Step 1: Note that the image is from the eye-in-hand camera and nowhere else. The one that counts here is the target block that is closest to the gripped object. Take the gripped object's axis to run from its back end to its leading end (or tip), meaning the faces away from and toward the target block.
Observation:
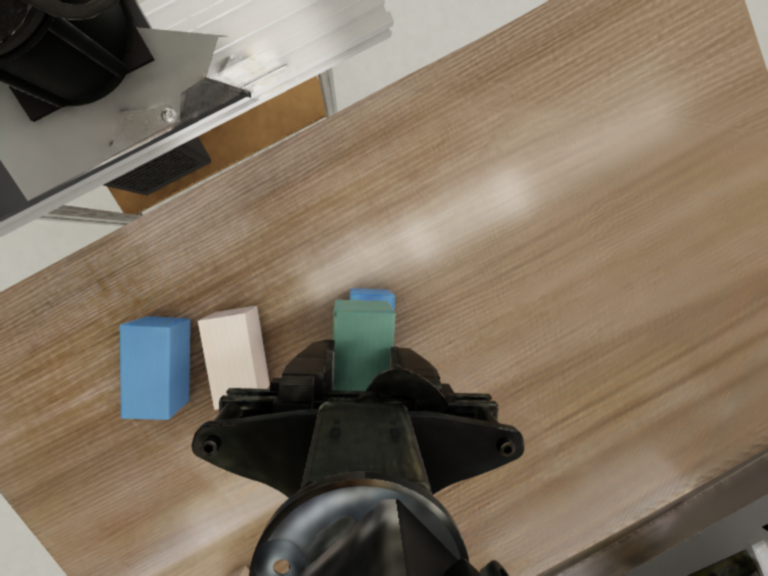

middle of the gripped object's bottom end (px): (359, 352)
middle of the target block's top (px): (370, 339)
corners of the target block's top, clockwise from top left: (350, 292), (395, 295), (389, 384), (346, 383)
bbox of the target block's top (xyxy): [346, 292, 395, 384]
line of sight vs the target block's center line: 16 degrees
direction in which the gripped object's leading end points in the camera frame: [-0.09, -0.16, 0.98]
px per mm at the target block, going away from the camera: 1.5
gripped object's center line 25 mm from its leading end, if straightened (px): (360, 367)
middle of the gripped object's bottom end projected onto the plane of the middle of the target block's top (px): (358, 339)

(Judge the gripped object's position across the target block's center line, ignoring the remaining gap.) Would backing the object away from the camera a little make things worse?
No

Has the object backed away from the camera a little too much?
No
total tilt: 2 degrees
